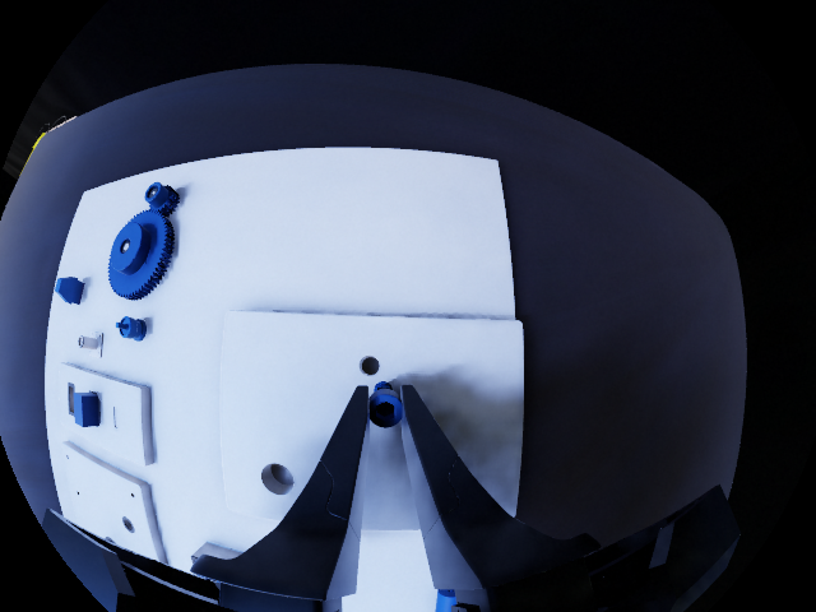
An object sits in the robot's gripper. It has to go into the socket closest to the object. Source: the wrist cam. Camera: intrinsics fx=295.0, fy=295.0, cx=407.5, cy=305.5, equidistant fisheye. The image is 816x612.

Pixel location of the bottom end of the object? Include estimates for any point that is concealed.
(383, 389)
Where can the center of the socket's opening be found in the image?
(369, 365)
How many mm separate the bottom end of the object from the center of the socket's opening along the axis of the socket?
Can't tell exactly when looking along the axis: probably 0 to 15 mm. A side view would help.
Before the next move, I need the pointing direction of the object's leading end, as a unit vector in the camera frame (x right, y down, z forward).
[-0.11, 0.01, 0.99]
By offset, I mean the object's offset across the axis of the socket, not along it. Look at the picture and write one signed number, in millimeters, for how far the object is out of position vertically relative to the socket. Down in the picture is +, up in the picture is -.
+11 mm
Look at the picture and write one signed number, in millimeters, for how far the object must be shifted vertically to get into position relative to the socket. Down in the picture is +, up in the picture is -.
-11 mm
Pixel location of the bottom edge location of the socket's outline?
(369, 375)
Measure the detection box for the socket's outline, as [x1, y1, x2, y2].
[359, 355, 379, 375]
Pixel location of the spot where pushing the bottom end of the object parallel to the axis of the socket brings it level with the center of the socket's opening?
(383, 389)
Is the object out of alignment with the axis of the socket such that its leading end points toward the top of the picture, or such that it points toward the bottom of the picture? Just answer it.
up
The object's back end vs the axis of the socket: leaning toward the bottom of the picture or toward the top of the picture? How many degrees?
down, 12°
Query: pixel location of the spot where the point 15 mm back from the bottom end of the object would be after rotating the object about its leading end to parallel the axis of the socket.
(383, 392)
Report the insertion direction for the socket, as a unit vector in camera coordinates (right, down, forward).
[-0.09, 0.21, 0.97]
